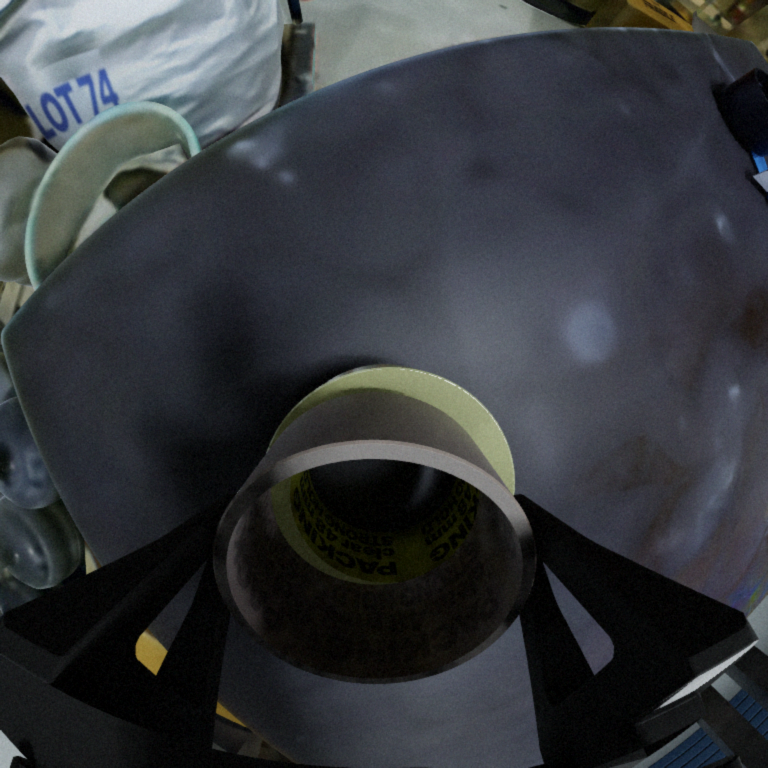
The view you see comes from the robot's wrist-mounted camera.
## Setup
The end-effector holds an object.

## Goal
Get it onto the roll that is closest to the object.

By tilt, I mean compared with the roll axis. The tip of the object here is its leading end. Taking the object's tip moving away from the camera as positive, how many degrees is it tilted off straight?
-6°
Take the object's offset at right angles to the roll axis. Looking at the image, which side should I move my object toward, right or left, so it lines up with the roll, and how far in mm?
Right, 5.9 mm
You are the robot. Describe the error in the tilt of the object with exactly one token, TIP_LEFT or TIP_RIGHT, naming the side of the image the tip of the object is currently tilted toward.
TIP_RIGHT
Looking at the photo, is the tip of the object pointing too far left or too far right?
It's pointing too far right.
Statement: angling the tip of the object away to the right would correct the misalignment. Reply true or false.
false
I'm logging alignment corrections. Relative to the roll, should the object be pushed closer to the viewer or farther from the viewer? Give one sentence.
It should be pushed farther from the viewer.
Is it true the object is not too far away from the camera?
Yes
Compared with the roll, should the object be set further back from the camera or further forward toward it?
Further back
